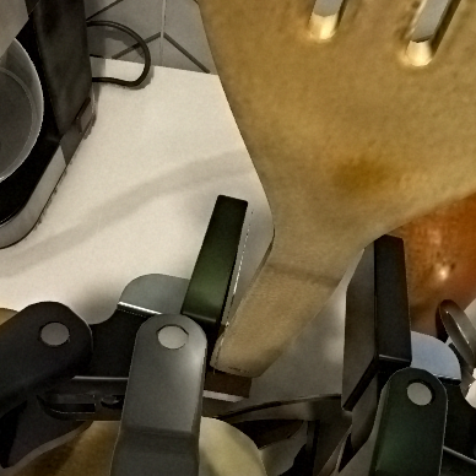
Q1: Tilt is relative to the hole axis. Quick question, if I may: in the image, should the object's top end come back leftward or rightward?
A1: It should come back 3° rightward.
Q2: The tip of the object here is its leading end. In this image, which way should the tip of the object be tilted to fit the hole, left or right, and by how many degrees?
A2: Left, 3 degrees
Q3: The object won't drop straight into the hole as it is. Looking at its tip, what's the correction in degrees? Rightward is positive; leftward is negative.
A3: -3°
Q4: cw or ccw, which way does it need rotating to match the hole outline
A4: ccw
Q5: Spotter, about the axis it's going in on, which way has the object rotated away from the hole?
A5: Clockwise
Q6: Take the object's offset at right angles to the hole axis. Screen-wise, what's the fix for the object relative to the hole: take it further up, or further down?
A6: Take it further up on the screen.
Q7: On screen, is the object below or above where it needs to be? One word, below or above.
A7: below
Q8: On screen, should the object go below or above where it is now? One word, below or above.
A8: above
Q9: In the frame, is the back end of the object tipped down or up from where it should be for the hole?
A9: up
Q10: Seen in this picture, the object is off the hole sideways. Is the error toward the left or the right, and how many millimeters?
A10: Toward the right, 11 mm
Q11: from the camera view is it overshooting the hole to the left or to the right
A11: to the right
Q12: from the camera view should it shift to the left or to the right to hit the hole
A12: to the left
